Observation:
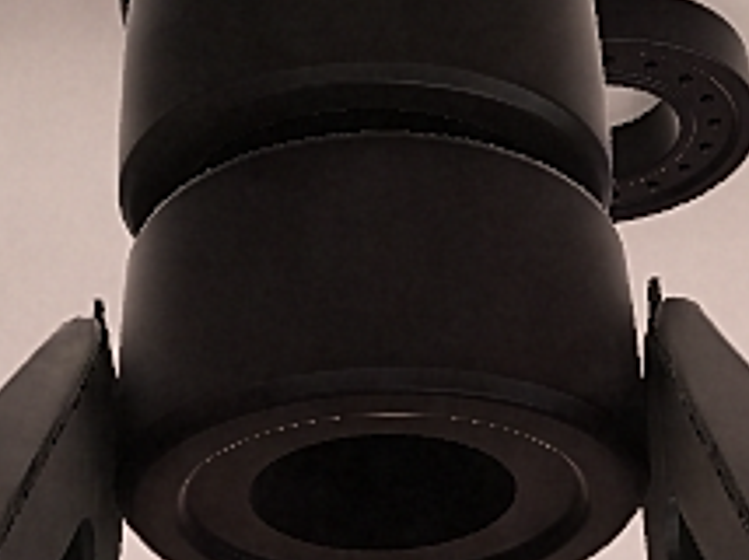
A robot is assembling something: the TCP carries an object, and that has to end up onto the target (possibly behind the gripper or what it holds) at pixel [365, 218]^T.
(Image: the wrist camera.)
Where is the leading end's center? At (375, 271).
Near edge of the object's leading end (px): (372, 126)
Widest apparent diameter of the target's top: 485 px
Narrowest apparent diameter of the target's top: 254 px
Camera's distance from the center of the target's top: 17.3 cm
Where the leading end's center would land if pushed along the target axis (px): (374, 238)
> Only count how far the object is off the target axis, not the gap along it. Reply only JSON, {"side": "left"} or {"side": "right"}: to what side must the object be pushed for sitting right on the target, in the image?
{"side": "left"}
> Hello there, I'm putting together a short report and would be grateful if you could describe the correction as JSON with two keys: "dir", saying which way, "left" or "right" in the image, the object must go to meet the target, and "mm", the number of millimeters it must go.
{"dir": "left", "mm": 0.8}
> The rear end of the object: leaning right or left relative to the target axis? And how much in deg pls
0°
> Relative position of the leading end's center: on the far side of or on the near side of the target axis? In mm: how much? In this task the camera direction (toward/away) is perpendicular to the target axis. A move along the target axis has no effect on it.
3.7 mm to the far side
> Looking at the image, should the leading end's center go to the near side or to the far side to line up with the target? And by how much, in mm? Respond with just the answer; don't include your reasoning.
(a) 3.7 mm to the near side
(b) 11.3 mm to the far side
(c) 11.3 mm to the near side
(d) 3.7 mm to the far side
a
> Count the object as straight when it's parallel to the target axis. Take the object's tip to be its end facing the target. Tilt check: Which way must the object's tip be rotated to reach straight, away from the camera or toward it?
The tip must be rotated 2° toward the camera.
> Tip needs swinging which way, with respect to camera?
Toward the camera.
